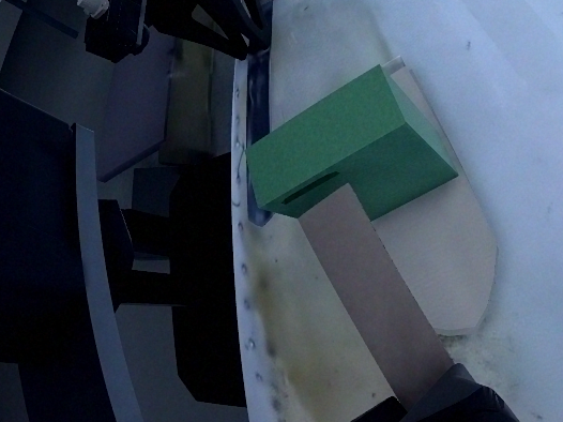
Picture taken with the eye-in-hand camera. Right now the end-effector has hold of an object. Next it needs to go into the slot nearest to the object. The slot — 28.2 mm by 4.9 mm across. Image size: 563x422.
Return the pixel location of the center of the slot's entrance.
(308, 188)
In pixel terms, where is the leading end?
(322, 201)
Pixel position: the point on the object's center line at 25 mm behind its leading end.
(353, 259)
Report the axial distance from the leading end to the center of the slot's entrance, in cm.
0.98
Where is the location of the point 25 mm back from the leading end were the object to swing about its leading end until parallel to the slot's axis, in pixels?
(343, 262)
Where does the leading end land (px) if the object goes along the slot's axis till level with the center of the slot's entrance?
(315, 179)
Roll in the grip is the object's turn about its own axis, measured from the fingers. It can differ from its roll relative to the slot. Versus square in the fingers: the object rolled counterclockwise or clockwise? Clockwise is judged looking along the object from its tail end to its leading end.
counterclockwise
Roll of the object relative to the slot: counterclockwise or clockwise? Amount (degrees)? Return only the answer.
1° clockwise
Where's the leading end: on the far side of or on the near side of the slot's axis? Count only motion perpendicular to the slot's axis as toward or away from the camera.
near side
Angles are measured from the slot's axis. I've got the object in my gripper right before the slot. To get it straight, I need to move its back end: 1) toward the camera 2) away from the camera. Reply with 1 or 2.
1
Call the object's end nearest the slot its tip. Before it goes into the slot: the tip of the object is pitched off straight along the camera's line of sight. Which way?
Toward the lens
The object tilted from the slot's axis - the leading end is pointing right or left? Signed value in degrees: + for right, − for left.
-9
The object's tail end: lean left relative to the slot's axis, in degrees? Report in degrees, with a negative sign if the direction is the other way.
-9
